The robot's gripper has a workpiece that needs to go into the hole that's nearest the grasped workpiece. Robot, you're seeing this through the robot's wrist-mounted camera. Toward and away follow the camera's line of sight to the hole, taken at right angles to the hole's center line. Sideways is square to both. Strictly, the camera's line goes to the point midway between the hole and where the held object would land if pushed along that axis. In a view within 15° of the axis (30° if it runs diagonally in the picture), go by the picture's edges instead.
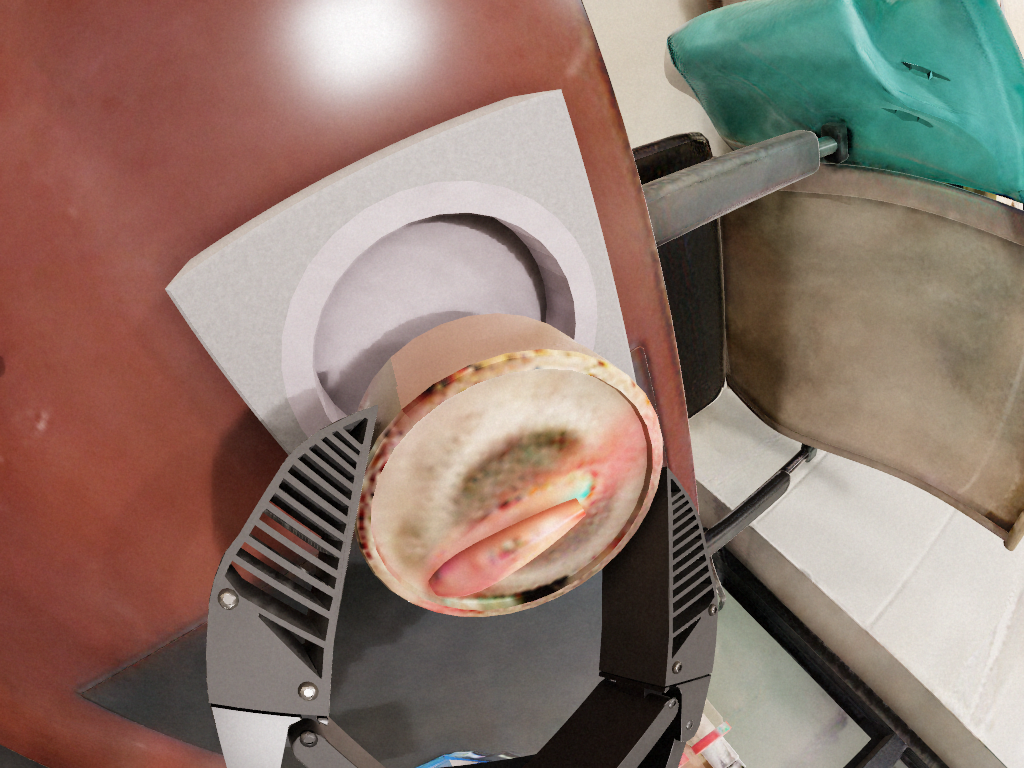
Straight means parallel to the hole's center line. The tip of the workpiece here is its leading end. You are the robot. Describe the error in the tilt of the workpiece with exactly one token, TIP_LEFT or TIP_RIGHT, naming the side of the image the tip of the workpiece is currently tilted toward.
TIP_RIGHT
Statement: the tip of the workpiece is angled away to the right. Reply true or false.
true
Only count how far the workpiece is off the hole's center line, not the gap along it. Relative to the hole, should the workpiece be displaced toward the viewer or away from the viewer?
Toward the viewer
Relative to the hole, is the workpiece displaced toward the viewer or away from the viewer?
Away from the viewer
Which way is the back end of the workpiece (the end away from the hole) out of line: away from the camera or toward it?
Toward it
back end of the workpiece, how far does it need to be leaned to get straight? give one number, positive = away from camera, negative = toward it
+8°
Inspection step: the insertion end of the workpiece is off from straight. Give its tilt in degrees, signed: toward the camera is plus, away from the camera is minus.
-8°
